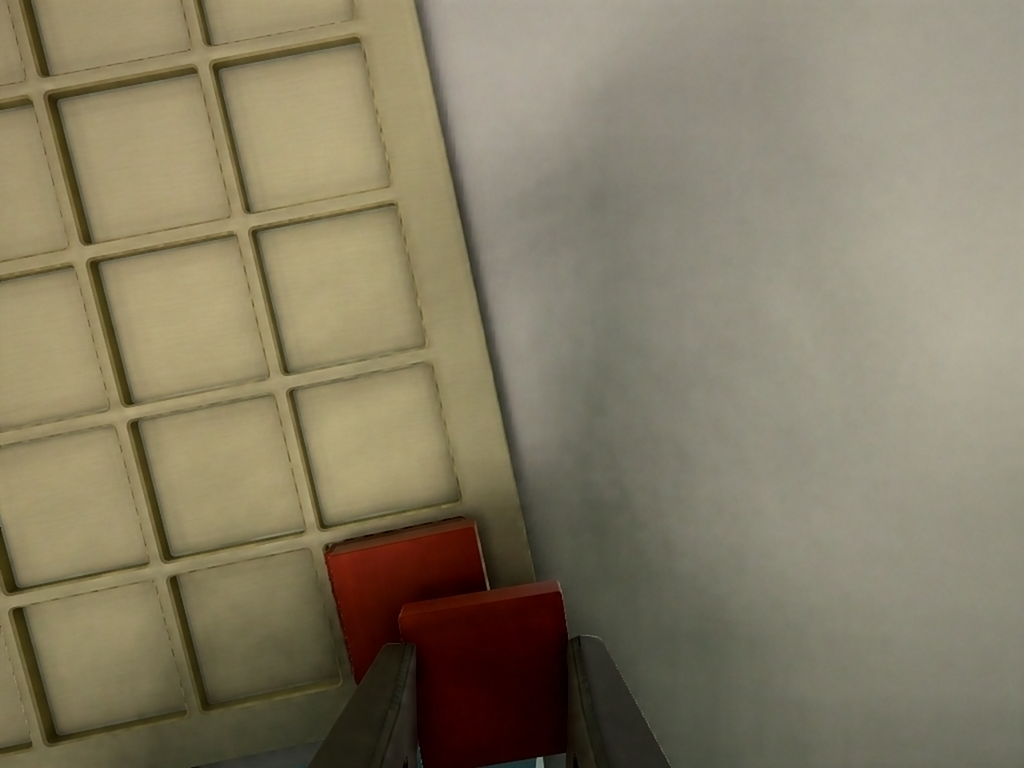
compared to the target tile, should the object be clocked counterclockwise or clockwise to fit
counterclockwise
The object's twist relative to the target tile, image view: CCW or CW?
CW
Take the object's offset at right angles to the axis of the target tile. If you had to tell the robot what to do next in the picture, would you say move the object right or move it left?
I'd say move it left.
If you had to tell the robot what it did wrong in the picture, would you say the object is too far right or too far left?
I'd say it's too far right.
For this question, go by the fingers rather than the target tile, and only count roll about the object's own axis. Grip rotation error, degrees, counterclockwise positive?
+9°
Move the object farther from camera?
No
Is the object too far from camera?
Yes
